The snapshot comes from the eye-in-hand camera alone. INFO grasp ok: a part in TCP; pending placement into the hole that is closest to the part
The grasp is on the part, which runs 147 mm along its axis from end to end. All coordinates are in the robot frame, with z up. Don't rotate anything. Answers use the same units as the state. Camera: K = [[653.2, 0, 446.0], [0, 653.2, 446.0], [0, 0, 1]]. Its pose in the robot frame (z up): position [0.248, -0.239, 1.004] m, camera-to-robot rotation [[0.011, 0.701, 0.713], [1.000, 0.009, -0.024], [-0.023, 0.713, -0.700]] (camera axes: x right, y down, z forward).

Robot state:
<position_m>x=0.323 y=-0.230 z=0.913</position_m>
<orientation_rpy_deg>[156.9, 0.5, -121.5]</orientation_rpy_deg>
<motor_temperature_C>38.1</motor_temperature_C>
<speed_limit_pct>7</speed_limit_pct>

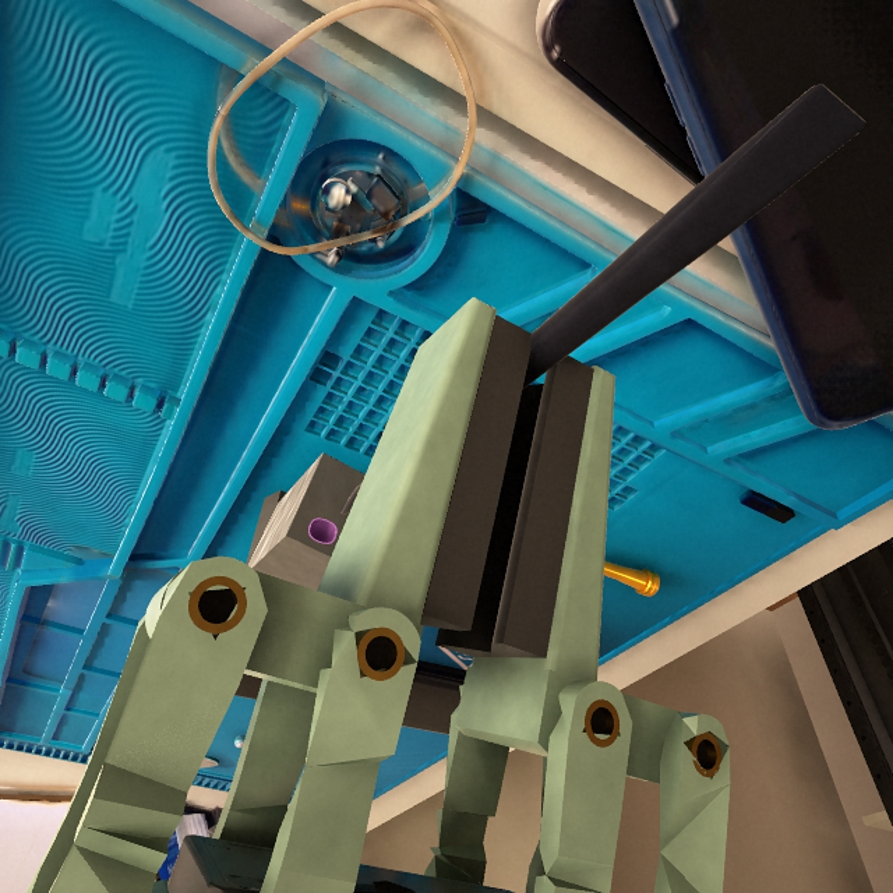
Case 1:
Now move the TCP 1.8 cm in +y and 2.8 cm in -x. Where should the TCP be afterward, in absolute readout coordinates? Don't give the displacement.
x=0.295 y=-0.212 z=0.913
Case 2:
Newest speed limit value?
7%
